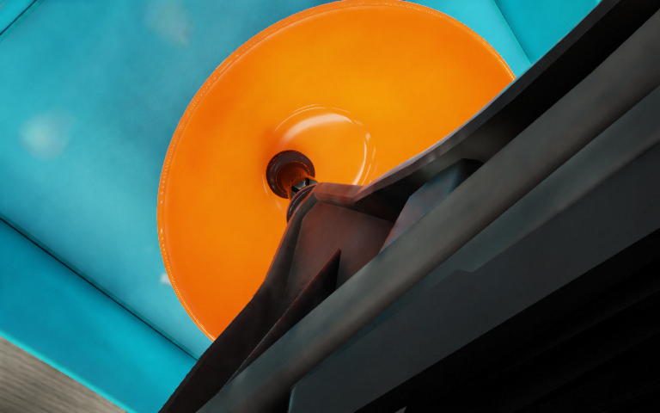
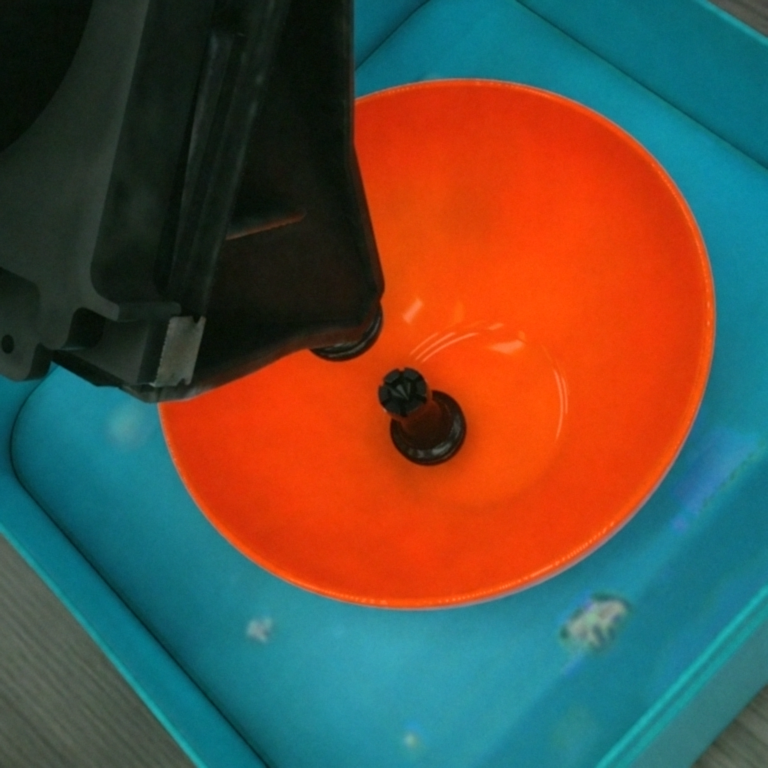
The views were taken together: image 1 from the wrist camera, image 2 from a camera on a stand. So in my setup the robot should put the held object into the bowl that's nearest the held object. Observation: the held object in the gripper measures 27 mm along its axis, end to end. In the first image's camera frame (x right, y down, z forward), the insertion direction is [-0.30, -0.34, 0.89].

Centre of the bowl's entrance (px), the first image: (368, 213)
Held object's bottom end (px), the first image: (316, 213)
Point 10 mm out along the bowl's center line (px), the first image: (381, 226)
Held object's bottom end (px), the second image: (343, 325)
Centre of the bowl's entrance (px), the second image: (420, 323)
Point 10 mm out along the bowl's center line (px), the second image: (407, 302)
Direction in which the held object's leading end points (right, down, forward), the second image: [0.24, 0.43, 0.87]
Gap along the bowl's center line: 0.0010 m
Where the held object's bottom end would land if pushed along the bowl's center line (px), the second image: (344, 327)
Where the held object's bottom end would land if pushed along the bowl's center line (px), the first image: (315, 212)
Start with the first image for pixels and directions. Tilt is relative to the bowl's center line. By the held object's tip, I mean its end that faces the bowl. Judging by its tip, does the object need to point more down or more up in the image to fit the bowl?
up
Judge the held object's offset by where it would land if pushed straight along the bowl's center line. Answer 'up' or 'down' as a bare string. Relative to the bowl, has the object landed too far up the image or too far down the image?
up
